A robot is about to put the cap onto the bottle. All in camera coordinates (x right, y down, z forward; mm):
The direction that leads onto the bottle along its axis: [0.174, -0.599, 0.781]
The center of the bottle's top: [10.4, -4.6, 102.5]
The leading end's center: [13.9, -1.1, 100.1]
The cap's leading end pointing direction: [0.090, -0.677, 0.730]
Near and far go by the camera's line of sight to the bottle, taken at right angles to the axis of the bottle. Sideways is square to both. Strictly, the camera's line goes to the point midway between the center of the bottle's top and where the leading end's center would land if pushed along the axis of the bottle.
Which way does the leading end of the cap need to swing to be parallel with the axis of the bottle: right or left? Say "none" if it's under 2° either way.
Right
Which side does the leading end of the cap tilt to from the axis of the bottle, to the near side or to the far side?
Near side
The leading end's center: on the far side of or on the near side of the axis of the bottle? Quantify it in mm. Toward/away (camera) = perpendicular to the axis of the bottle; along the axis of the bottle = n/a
Far side, 1.1 mm
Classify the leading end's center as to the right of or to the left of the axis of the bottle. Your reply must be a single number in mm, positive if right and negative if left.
4.2
